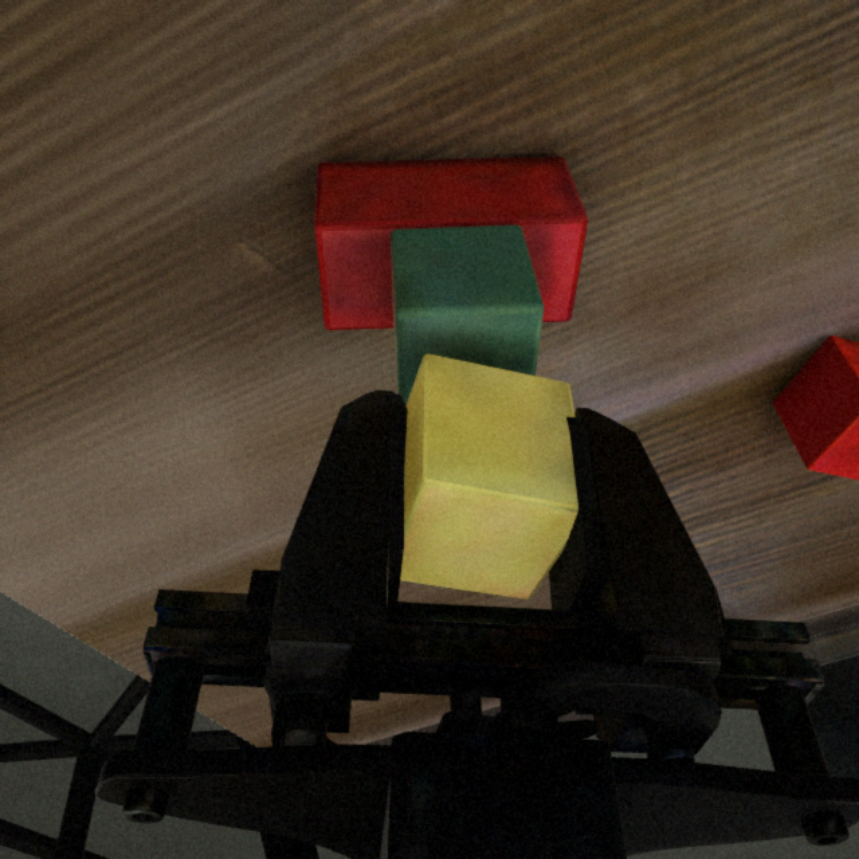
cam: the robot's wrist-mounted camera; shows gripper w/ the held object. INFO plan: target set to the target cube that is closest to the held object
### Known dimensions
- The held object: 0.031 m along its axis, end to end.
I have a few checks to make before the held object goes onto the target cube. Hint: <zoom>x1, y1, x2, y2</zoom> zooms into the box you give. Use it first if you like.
<zoom>260, 220, 690, 650</zoom>
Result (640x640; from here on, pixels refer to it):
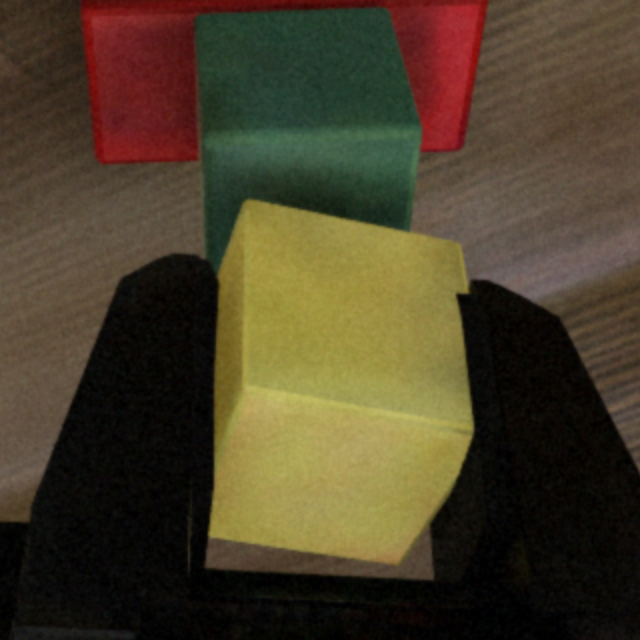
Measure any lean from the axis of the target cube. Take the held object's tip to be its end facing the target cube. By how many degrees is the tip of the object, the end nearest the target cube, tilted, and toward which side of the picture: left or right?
4.7° to the right
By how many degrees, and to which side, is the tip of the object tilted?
4.7° to the right
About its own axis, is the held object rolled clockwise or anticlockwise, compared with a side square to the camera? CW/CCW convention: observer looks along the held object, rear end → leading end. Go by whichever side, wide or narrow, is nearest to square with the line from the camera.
clockwise
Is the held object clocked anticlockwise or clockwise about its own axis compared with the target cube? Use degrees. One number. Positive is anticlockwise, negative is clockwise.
-14.9
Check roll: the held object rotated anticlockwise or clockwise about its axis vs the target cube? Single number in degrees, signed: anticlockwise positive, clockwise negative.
-14.9
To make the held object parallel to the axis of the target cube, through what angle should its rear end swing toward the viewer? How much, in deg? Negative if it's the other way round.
0.6
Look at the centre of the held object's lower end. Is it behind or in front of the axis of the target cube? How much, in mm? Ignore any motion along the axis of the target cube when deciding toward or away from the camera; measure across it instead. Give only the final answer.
behind, 3.4 mm
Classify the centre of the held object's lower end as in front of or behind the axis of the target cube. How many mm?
behind, 3.4 mm
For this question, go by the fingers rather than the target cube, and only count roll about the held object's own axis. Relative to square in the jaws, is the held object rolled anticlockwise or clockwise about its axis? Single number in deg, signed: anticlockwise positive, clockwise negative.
-10.3
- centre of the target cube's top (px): (310, 218)
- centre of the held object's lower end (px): (320, 295)
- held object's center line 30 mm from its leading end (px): (328, 481)
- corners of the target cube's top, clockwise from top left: (201, 137), (425, 127), (404, 289), (206, 299)
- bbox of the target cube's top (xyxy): [201, 127, 425, 299]
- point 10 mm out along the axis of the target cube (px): (318, 268)
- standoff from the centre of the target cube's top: 11.7 mm
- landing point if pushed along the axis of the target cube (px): (311, 236)
